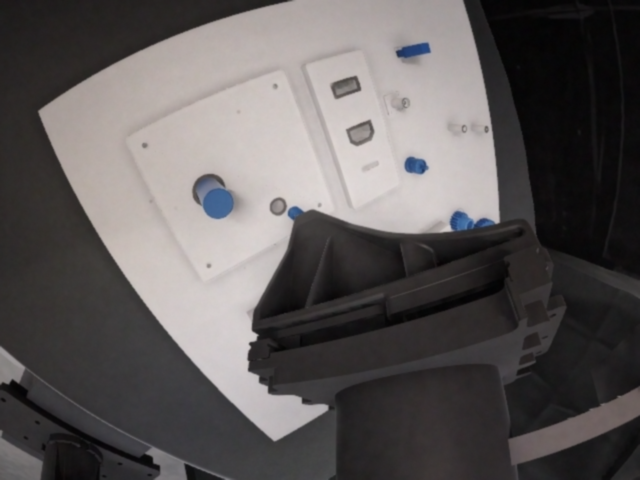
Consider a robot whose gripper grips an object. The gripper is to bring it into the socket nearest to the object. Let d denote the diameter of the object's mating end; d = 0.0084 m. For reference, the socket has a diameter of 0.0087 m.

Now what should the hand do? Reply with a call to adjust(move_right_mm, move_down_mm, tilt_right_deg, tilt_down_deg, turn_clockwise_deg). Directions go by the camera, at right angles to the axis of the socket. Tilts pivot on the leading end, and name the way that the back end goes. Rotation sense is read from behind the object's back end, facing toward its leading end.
adjust(-2.0, 1.6, -4, -8, 0)
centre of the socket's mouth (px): [278, 206]
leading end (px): [293, 212]
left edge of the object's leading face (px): [287, 213]
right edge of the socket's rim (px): [284, 205]
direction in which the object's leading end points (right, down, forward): [-0.51, -0.42, 0.75]
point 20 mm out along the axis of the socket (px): [288, 213]
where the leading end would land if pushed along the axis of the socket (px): [280, 204]
